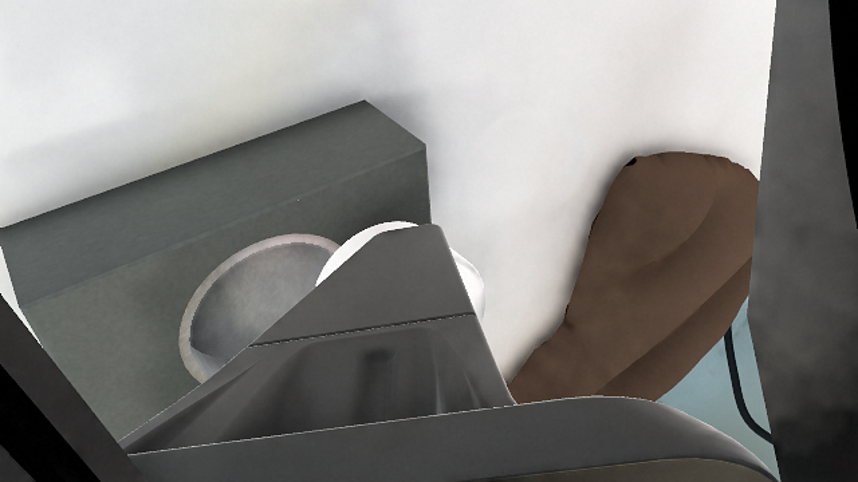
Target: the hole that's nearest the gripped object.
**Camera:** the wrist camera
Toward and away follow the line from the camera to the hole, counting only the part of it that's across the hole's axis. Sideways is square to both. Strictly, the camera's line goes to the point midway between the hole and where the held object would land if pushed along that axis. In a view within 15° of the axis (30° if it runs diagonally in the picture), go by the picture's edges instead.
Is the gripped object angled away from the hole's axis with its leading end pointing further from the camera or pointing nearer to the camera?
further
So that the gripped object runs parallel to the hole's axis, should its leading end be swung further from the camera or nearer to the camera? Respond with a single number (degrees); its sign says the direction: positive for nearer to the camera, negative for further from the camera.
5
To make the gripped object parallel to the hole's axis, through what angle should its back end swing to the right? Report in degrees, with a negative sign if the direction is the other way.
1
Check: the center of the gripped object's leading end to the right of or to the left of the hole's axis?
right
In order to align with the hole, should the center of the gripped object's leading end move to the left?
yes
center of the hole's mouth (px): (276, 317)
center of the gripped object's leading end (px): (379, 284)
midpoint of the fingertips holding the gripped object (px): (422, 298)
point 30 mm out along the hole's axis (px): (352, 422)
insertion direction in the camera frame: [-0.56, -0.50, 0.67]
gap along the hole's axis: 10.0 mm
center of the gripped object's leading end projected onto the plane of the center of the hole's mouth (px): (353, 257)
